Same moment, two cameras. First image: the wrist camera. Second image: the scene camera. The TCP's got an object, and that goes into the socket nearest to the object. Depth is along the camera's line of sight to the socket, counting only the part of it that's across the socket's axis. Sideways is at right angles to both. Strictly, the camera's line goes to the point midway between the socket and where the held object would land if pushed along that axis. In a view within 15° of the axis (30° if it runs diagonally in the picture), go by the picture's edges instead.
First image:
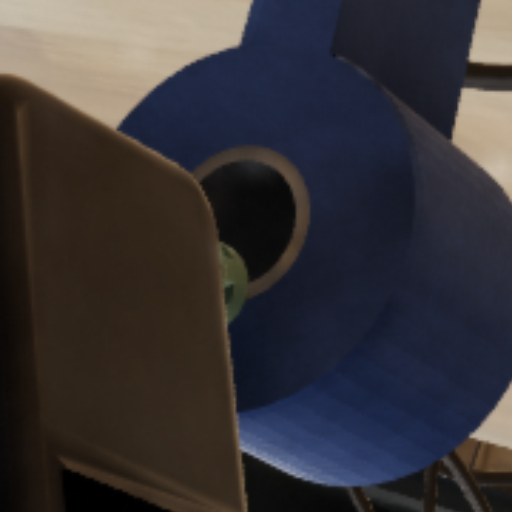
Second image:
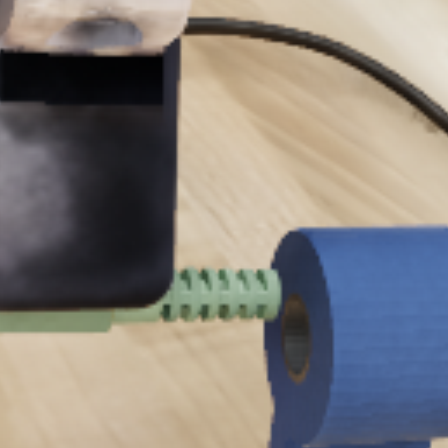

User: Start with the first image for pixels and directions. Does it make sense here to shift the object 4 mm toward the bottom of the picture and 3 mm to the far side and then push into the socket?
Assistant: Not yet. That move goes the wrong way. Swing the object's rear end 3° toward the top of the picture, pivoting on its leading end. Shift the object 4 mm toward the top of the picture and 3 mm to the far side. Then slide it straight in.

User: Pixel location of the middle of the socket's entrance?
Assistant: (236, 223)

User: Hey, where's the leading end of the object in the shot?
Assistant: (208, 288)

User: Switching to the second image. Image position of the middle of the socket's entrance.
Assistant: (296, 338)

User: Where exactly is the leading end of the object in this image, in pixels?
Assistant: (272, 294)

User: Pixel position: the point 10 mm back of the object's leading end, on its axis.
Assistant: (186, 294)

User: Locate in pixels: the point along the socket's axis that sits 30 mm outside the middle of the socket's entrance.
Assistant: (33, 349)

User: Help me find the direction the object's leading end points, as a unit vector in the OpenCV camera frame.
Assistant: [0.95, -0.02, 0.30]

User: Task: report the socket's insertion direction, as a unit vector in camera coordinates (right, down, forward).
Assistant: [0.96, -0.05, 0.26]

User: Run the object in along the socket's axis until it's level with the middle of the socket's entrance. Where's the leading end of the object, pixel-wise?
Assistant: (298, 293)

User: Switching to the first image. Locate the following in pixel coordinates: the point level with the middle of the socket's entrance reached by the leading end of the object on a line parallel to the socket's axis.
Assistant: (233, 303)
